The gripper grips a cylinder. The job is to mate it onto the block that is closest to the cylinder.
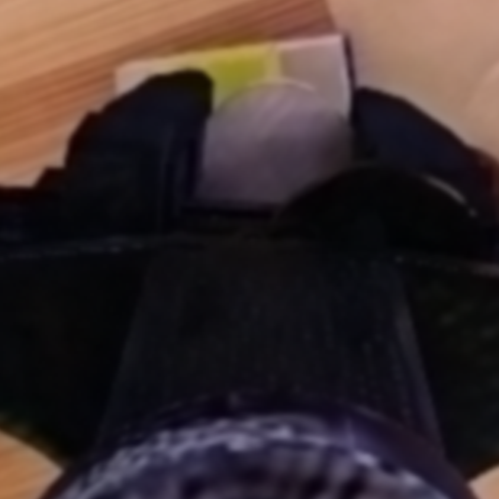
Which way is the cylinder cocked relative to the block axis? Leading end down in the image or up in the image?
down
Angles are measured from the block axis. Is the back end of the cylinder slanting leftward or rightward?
It slants rightward.
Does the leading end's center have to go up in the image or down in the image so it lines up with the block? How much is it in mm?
up, 0.6 mm
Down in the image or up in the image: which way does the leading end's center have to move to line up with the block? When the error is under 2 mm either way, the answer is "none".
none
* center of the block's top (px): (215, 125)
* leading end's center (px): (275, 151)
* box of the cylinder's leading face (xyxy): [202, 77, 347, 228]
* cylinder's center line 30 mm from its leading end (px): (276, 170)
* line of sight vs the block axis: 14°
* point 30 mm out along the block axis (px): (190, 154)
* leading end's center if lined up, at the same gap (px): (196, 147)
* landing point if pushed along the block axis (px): (285, 129)
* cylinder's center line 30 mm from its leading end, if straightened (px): (258, 189)
